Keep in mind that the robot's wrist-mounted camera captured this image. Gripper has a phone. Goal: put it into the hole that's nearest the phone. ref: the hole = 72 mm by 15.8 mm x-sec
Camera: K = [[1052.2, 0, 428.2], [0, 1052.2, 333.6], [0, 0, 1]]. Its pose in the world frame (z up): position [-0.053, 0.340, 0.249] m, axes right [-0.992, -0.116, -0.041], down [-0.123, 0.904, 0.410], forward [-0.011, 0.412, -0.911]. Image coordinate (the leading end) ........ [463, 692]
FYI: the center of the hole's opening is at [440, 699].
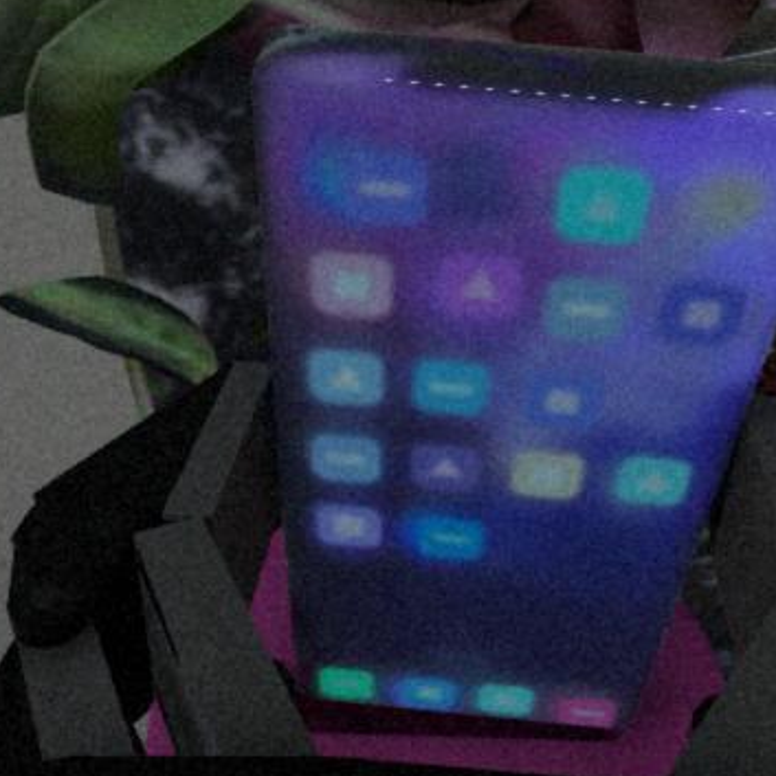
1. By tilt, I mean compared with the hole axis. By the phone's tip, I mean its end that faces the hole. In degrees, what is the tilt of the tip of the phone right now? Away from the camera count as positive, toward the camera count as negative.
+2°

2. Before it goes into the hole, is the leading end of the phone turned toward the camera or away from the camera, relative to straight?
away

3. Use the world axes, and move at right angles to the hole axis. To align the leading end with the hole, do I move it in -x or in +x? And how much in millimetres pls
+x, 5 mm

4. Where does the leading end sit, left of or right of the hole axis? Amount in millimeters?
Right, 5 mm

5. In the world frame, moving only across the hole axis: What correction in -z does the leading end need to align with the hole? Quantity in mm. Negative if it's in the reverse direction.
0

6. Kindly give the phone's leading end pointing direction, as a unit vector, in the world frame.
[-0.05, 0.95, -0.31]

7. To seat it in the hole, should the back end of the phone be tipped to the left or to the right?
left

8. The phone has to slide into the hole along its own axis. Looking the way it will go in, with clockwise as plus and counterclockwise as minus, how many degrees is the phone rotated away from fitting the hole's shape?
+2°

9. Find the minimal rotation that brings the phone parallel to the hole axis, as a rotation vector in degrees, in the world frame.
[2, 1, 4]

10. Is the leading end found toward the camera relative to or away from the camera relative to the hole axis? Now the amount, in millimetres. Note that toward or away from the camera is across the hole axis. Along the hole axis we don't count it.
0 mm

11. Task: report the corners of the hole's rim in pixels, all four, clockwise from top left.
[268, 660], [616, 669], [624, 741], [256, 731]

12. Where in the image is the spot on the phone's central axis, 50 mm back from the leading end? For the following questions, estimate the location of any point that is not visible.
[484, 540]

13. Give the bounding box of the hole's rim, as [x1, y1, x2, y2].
[256, 660, 624, 741]

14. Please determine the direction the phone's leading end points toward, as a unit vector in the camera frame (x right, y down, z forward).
[-0.05, 0.74, 0.67]

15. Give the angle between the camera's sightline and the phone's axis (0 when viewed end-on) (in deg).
29 degrees

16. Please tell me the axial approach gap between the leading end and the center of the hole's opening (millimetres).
3 mm

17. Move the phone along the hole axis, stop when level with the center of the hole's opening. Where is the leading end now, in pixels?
[463, 699]

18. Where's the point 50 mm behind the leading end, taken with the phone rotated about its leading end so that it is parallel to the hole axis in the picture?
[465, 532]
